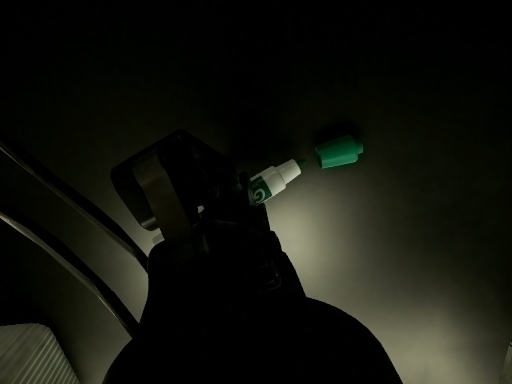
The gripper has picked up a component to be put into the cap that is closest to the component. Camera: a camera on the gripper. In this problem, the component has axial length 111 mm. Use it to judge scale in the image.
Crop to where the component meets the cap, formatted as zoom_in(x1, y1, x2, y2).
zoom_in(250, 130, 350, 230)
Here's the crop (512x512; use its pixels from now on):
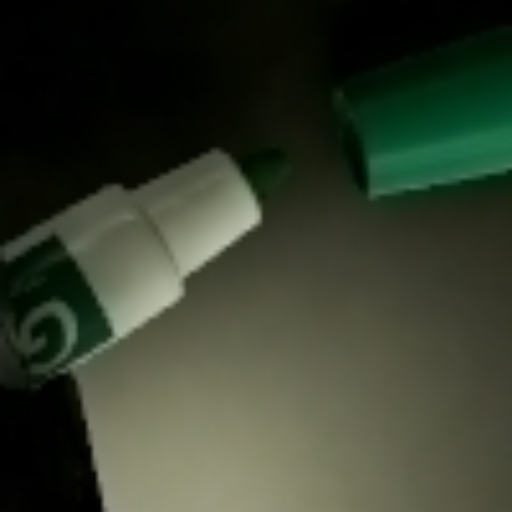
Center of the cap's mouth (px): [350, 140]
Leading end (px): [283, 157]
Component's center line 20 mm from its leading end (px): [154, 236]
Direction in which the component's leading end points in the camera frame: [0.85, -0.52, 0.07]
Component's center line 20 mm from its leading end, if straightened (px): [135, 197]
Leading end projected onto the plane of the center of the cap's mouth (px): [353, 138]
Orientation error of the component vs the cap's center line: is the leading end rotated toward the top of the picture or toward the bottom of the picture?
Up
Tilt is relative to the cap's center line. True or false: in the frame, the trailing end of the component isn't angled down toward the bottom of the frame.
False
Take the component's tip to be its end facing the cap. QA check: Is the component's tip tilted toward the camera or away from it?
The tip is tilted 9.7° away from the camera.
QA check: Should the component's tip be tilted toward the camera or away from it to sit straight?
The tip should be tilted 9.7° toward the camera.
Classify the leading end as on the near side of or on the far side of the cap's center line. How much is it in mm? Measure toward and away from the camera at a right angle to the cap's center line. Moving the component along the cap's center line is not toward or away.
Hard to tell from this view: somewhere between 16.0 mm to the near side and 2.0 mm to the far side. I'd look again from closer, or from another side.
